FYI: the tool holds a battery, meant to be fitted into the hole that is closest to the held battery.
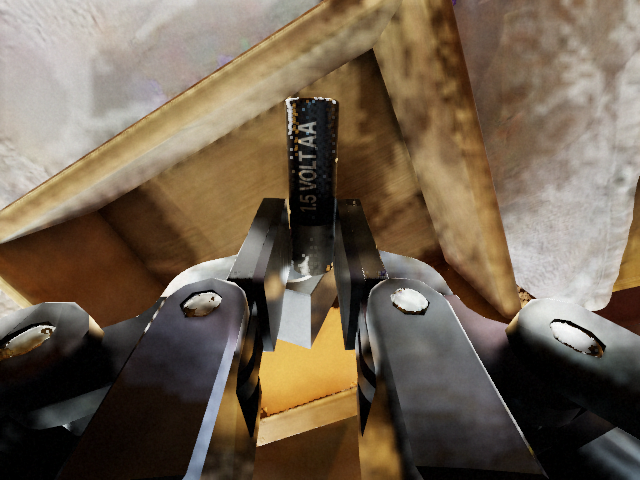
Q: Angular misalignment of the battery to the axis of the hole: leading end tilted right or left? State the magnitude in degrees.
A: 0°

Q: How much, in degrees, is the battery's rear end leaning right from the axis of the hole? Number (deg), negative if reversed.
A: 0

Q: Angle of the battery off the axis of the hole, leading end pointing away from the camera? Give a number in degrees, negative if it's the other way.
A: -1

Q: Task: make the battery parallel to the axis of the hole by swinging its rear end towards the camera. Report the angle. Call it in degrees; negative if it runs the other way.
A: +1

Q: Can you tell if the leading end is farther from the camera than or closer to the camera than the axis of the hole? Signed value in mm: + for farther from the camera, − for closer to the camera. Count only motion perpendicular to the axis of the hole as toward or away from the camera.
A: -5

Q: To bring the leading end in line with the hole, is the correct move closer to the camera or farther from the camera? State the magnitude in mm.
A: 5 mm farther

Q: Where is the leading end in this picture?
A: (312, 268)

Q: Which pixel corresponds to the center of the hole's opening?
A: (292, 267)

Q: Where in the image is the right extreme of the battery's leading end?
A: (332, 267)

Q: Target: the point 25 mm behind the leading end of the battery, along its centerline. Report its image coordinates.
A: (312, 196)

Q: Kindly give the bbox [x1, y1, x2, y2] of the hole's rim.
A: [271, 257, 312, 279]

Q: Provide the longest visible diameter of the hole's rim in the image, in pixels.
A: 41

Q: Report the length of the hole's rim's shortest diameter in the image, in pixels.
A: 22

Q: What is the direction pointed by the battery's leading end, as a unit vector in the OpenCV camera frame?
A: [-0.01, 0.91, 0.42]

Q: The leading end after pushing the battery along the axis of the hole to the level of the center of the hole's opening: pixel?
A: (312, 274)

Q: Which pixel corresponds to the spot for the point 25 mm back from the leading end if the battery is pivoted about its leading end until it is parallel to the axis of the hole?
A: (313, 197)
